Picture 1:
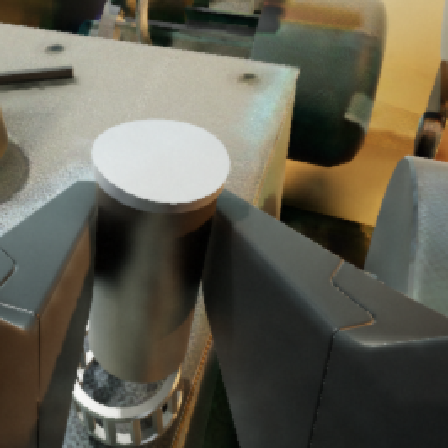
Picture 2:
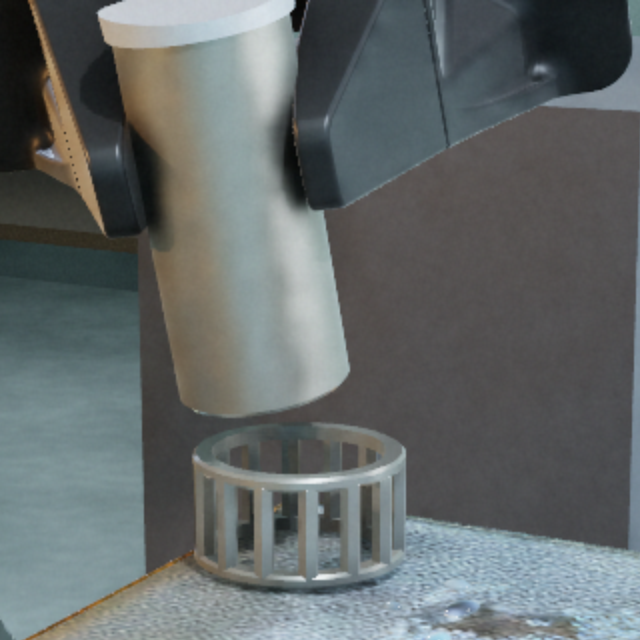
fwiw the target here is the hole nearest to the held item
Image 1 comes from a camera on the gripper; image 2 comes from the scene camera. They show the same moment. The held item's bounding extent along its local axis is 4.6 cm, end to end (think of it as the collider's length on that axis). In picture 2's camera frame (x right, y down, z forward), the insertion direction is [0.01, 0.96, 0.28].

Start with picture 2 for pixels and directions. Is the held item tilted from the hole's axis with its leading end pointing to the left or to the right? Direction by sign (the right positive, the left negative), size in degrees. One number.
9
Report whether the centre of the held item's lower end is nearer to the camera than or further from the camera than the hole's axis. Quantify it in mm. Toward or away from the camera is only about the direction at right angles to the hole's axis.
0 mm
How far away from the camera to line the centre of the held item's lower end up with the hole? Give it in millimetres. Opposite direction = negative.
0
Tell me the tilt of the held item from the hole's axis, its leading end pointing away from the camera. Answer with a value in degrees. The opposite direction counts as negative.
5
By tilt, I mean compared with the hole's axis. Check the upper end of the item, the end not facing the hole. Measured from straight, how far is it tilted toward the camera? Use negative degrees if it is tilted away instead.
5°
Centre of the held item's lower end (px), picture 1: (137, 338)
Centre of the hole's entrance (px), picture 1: (121, 358)
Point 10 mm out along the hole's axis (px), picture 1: (117, 332)
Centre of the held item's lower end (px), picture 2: (265, 386)
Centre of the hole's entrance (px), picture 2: (299, 450)
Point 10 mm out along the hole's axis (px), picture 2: (298, 366)
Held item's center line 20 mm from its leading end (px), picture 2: (235, 221)
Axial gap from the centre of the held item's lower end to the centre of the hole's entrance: 7 mm
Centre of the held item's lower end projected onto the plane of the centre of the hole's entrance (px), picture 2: (265, 449)
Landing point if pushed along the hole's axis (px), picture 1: (140, 358)
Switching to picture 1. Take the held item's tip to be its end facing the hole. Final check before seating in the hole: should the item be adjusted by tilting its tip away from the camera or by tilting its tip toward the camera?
It should be adjusted by tilting its tip 5° away from the camera.
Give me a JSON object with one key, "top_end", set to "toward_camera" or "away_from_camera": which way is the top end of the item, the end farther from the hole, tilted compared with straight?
{"top_end": "away_from_camera"}
